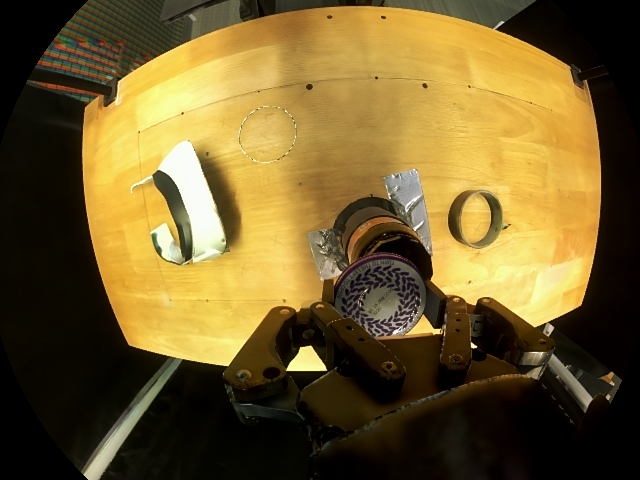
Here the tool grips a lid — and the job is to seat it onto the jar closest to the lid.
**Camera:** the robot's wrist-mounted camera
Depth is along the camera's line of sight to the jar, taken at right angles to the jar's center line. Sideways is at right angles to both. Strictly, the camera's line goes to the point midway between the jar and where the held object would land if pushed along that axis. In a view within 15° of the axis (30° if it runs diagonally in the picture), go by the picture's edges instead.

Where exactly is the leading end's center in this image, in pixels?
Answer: [379, 298]

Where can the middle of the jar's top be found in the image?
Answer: [398, 275]

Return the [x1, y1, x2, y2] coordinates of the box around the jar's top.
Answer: [360, 238, 433, 308]

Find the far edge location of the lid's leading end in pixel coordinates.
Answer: [397, 332]

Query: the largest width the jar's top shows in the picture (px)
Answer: 75 px

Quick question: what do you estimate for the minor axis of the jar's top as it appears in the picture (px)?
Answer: 65 px

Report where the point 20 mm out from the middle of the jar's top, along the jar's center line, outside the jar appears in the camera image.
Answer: [405, 286]

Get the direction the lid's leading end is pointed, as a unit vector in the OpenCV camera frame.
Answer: [0.06, -0.18, 0.98]

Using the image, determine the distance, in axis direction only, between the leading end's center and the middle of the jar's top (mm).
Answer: 22.6 mm

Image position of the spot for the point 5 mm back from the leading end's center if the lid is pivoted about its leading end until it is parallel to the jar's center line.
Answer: [380, 302]

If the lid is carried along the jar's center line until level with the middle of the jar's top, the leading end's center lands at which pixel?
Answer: [374, 285]

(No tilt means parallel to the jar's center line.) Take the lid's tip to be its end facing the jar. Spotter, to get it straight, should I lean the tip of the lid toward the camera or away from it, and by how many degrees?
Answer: Toward the camera, 3°

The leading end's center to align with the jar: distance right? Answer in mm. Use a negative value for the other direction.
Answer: +20.2

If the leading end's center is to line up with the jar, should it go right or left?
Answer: right

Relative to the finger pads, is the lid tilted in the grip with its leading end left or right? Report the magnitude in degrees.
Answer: 0°
